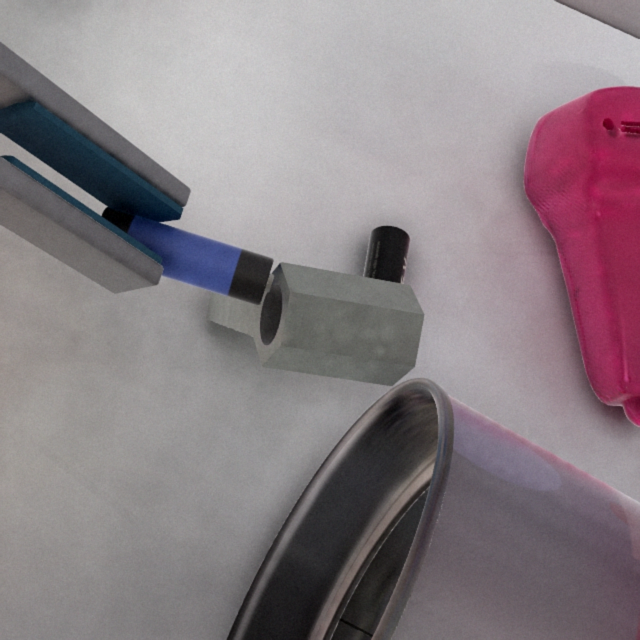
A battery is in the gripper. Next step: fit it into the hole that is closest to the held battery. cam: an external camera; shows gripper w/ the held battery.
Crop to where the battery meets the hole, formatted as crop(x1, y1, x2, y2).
crop(110, 180, 360, 430)
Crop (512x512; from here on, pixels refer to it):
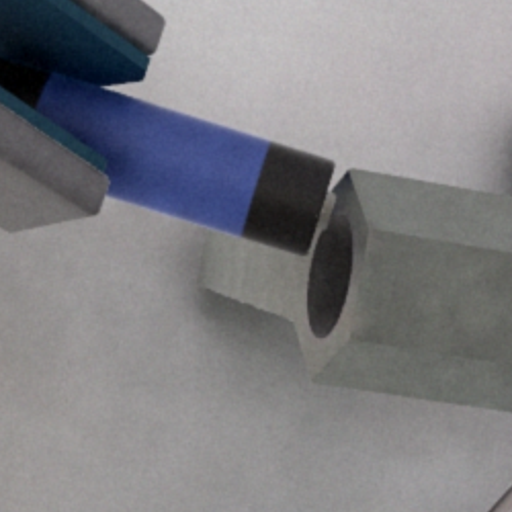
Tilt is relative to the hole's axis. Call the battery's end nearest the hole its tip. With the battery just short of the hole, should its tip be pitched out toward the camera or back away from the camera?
Back away from the camera
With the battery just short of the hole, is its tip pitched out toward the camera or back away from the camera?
Out toward the camera
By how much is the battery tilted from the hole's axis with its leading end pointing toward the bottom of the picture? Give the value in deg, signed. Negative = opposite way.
8
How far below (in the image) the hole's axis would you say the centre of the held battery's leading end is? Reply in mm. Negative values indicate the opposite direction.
-8.5
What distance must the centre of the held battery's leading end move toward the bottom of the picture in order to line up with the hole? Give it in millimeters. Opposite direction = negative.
8.5
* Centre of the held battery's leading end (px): [331, 212]
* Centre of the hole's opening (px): [329, 275]
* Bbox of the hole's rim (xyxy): [307, 211, 352, 338]
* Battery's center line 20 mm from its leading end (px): [192, 169]
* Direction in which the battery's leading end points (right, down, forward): [0.95, 0.30, 0.04]
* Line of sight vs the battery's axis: 90°
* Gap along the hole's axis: 1.5 mm
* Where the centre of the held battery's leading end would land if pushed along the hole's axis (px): [341, 214]
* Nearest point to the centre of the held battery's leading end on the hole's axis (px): [319, 273]
